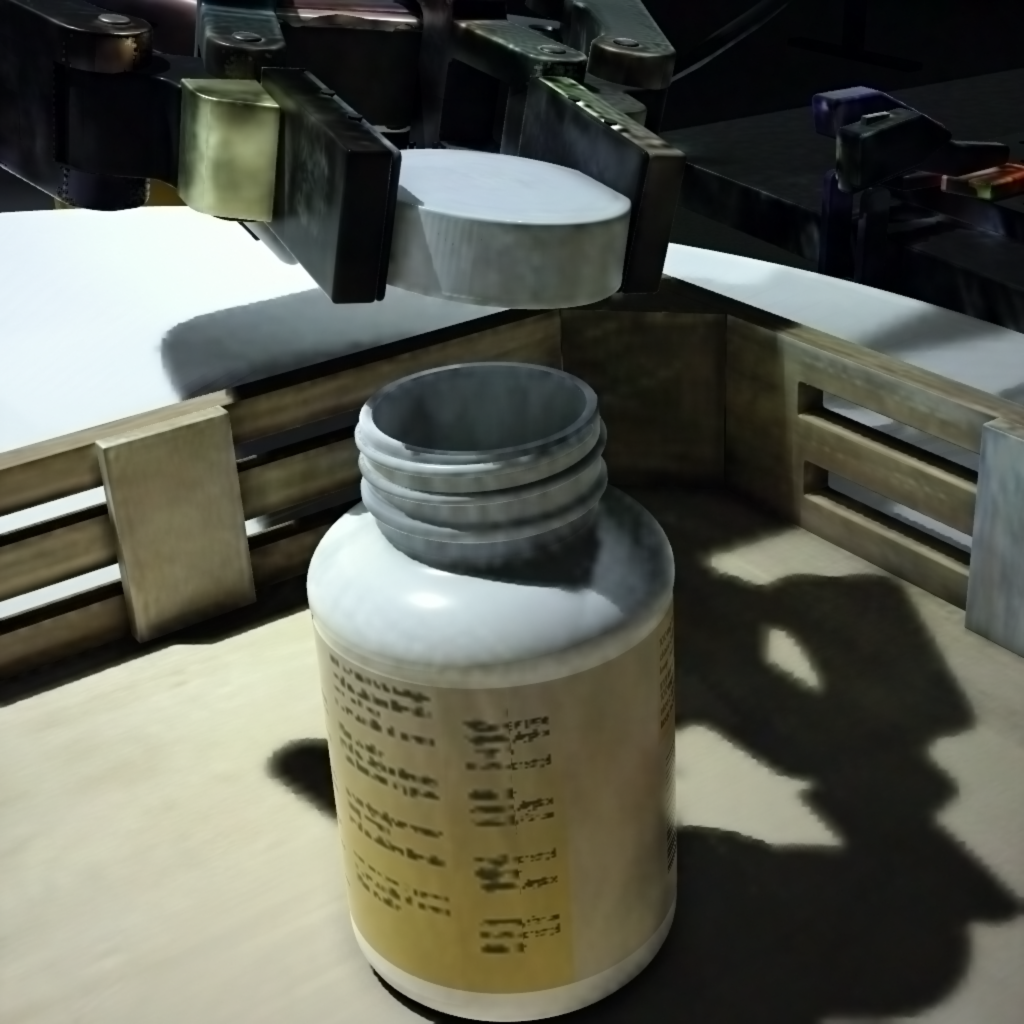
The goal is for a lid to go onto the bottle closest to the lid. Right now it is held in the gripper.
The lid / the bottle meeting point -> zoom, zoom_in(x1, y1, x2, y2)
zoom_in(340, 120, 800, 580)
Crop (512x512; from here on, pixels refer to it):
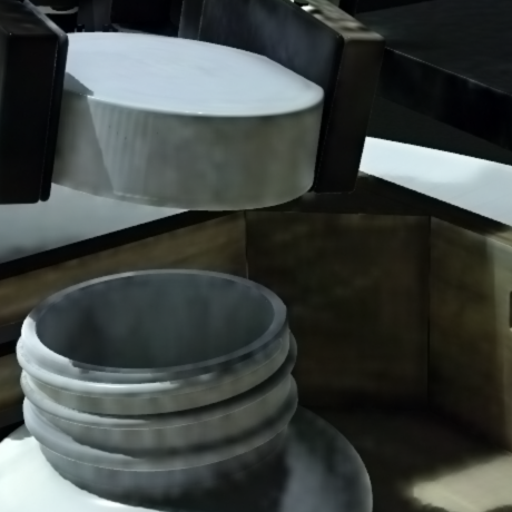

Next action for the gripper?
Swing the lid's top 10° left, pivoting on its leading end. Shift the lid 1.7 mm left and 5.2 mm towards the camera. Then push it straight on.

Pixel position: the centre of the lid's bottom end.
(158, 160)

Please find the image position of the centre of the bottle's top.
(156, 318)

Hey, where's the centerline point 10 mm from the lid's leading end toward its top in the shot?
(167, 83)

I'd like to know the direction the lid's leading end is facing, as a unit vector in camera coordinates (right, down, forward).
[-0.12, 0.90, 0.42]

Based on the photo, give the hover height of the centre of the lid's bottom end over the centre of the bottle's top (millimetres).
19.7 mm

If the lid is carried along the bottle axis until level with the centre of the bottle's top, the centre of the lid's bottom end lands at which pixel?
(167, 302)

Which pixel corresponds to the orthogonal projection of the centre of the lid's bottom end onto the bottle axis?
(146, 173)
